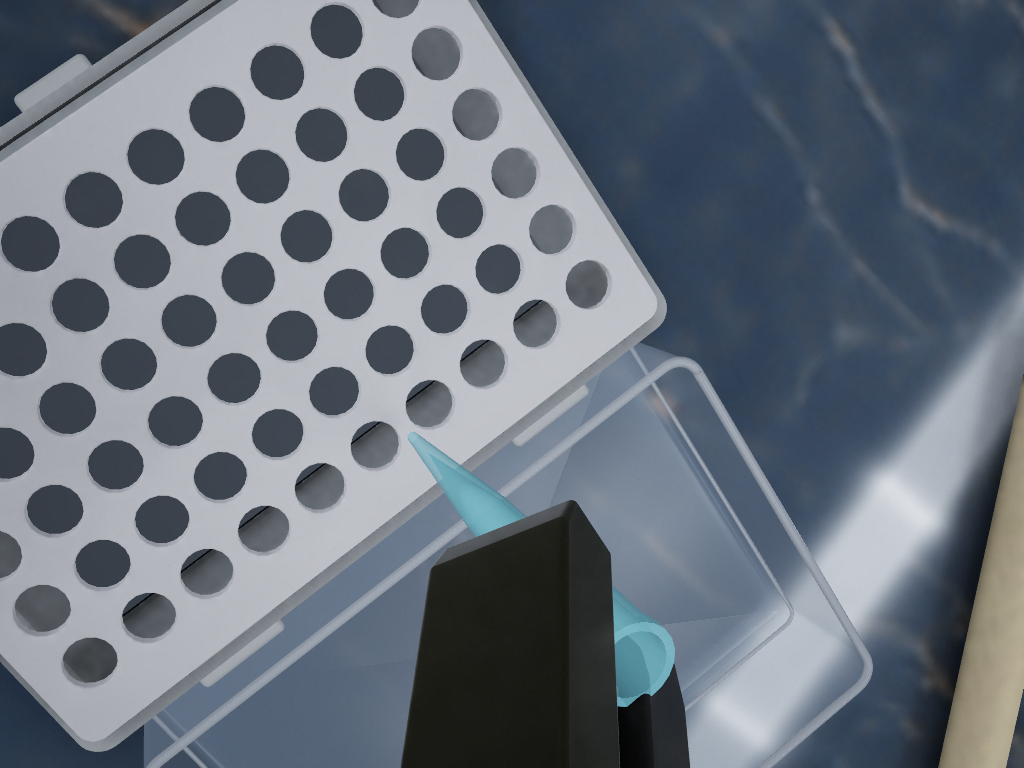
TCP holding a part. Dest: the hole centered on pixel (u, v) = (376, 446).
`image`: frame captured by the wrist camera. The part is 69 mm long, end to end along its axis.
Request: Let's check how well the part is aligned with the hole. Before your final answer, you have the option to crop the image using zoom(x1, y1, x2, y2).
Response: zoom(300, 380, 480, 560)
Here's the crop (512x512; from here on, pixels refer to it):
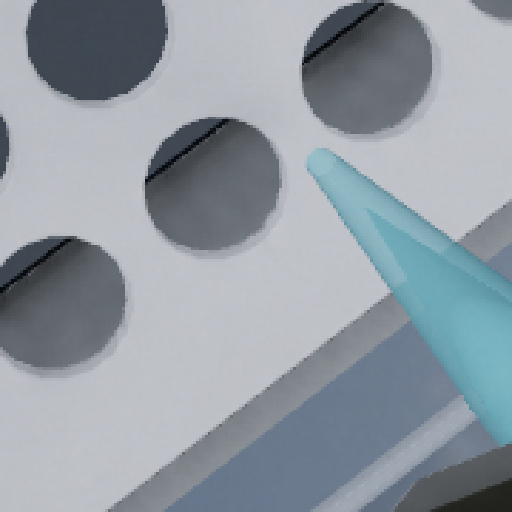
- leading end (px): [320, 161]
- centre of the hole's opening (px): [216, 188]
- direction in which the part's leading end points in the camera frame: [-0.40, -0.28, 0.87]
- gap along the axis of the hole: 3 mm
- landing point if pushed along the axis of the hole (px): [307, 149]
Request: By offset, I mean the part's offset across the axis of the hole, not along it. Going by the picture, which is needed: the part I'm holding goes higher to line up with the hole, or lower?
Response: lower
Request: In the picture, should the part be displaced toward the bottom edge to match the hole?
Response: Yes
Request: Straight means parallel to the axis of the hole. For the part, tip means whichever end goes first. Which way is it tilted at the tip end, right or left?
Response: left
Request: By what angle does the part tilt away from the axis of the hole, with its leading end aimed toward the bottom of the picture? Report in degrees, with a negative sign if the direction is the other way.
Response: -8
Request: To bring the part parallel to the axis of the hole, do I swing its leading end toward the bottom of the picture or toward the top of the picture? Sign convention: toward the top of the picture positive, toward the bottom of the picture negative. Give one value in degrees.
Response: -8
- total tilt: 11 degrees
